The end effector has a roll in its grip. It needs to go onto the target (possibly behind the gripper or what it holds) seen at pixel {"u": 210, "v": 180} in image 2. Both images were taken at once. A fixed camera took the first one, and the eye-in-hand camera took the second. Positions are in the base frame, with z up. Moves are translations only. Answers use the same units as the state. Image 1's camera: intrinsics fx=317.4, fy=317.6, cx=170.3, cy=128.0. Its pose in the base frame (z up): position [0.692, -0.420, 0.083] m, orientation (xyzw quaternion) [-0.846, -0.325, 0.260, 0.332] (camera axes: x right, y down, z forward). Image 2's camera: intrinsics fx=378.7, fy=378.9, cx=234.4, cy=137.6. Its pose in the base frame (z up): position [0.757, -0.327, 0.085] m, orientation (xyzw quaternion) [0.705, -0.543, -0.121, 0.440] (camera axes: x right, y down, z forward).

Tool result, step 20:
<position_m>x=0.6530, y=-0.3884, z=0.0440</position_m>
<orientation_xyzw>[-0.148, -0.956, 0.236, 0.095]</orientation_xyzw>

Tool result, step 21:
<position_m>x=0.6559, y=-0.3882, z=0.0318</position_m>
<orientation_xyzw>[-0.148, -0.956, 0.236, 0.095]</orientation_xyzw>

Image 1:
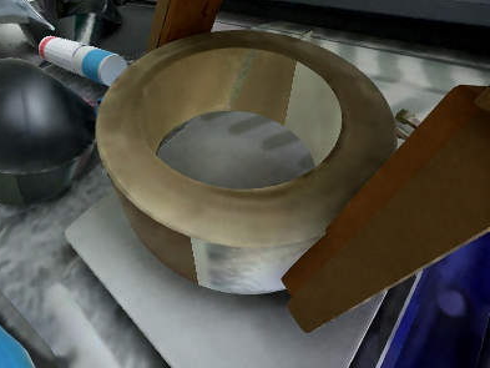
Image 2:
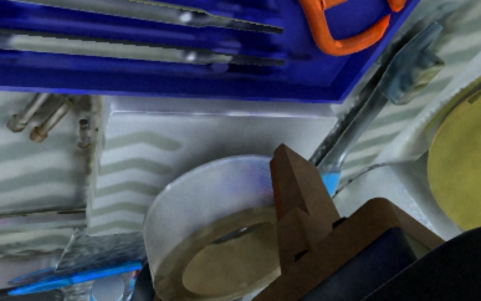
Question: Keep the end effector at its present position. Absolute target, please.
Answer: x=0.6559, y=-0.3882, z=0.0318
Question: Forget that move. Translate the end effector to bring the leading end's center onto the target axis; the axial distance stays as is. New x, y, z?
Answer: x=0.6580, y=-0.3865, z=0.0318
